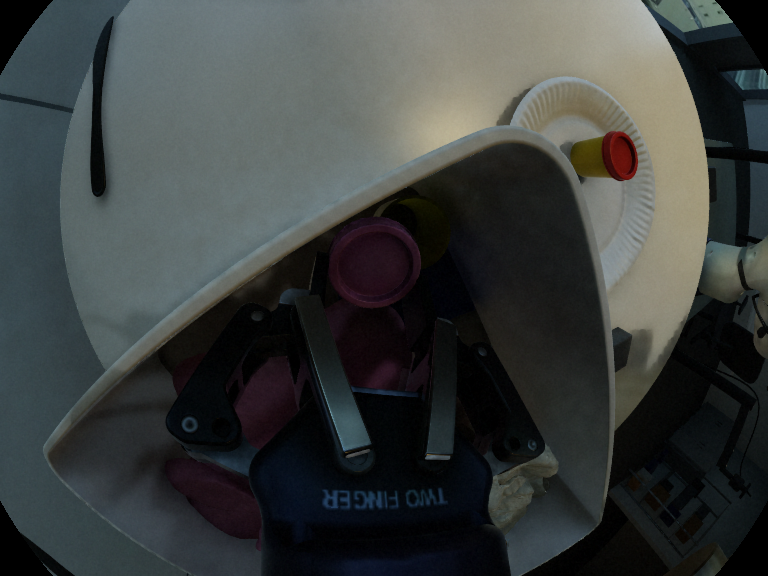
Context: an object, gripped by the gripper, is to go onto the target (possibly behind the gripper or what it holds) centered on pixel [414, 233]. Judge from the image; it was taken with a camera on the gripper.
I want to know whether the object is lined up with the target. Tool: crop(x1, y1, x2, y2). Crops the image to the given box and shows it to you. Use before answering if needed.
crop(220, 170, 460, 410)
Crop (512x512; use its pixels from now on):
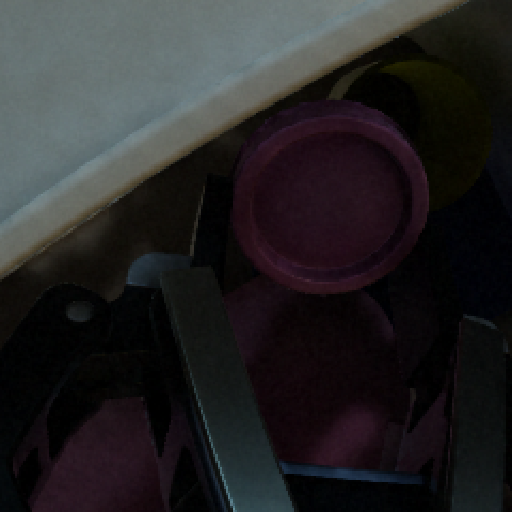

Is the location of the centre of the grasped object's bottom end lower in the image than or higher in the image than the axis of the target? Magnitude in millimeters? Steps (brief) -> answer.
Leading end at (326, 195), target at (415, 135)
Gap along the axis ≈ 14.9 mm
Pushed straight on, it lands at (319, 183)
Its miss has a component of 45.5 px down in the image
Scale that way ≈ 3.65 px/mm
Offset = 45.5 / 3.65 = 12.5 mm
Answer: 12.5 mm lower

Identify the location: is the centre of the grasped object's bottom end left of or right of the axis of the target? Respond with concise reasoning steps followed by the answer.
Leading end at (326, 195), target at (415, 135)
Gap along the axis ≈ 14.9 mm
Pushed straight on, it lands at (319, 183)
Its miss has a component of 95.3 px left
Scale that way ≈ 3.65 px/mm
Offset = 95.3 / 3.65 = 26.1 mm
Answer: left

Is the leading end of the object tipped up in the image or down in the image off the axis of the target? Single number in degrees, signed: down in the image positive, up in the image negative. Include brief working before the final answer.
Leading end at (326, 195)
10 mm back along its center line: (332, 212)
If it were straight, that would be at (332, 204)
The difference has a component of 8.4 px down in the image
At about 4.18 px/mm, that's 8.4 / 4.18 = 2.0 mm
Its rear end leans asin(2.0 / 10) = 12° that way, so its leading end points up in the image
Answer: -12

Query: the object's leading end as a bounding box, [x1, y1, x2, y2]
[226, 99, 423, 280]

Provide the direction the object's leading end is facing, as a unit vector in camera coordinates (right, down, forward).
[-0.16, -0.48, 0.86]

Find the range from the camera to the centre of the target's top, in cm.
17.7 cm

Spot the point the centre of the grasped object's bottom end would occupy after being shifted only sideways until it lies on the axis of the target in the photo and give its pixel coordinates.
(430, 143)
